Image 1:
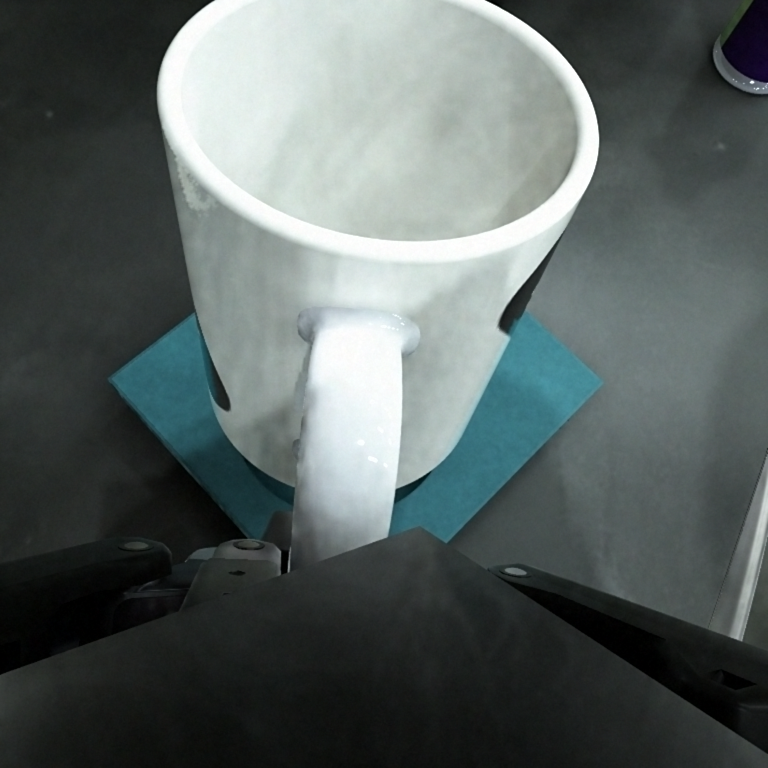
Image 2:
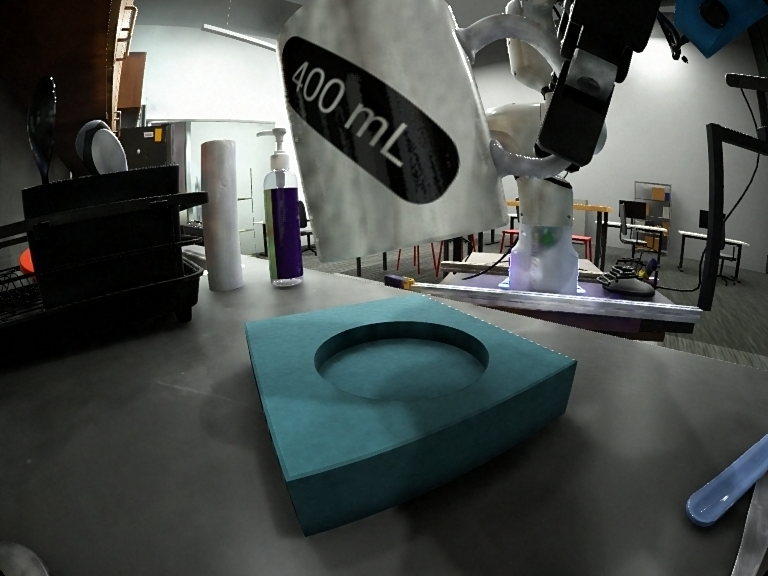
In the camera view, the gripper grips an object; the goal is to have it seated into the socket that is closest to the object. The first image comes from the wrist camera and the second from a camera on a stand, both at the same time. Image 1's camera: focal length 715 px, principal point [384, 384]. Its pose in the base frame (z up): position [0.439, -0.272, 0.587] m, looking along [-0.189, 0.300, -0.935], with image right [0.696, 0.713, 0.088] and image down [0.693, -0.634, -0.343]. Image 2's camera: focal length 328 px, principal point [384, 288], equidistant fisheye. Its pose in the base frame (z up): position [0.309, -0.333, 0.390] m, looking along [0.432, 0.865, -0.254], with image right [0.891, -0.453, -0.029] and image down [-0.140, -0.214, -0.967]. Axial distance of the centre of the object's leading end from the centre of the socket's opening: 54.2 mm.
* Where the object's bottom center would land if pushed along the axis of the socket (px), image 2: [414, 353]
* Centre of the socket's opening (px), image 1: [342, 407]
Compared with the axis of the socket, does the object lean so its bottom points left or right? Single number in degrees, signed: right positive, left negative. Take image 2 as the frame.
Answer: 11
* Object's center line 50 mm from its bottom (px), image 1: [358, 272]
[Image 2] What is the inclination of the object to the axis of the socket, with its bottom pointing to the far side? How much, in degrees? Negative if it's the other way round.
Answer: -5
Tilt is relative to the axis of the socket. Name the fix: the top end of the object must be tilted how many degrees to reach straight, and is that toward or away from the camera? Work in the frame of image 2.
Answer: 5 degrees toward the camera
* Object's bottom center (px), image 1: [343, 375]
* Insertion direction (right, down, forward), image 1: [-0.09, 0.34, 0.94]
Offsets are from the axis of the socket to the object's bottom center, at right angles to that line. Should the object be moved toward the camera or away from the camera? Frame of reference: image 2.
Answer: away from the camera
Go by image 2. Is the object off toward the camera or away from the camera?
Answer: toward the camera
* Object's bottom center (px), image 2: [414, 241]
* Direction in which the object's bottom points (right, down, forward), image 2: [0.21, 0.97, 0.15]
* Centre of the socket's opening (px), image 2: [401, 351]
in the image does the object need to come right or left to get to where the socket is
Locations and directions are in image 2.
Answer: left
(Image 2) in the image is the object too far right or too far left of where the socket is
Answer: too far right
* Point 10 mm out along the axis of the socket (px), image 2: [401, 333]
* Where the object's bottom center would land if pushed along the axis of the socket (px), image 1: [338, 424]
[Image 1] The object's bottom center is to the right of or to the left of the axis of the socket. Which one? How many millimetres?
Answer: Left, 0.6 mm
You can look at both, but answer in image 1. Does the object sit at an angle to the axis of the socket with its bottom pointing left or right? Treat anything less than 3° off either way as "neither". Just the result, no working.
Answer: neither
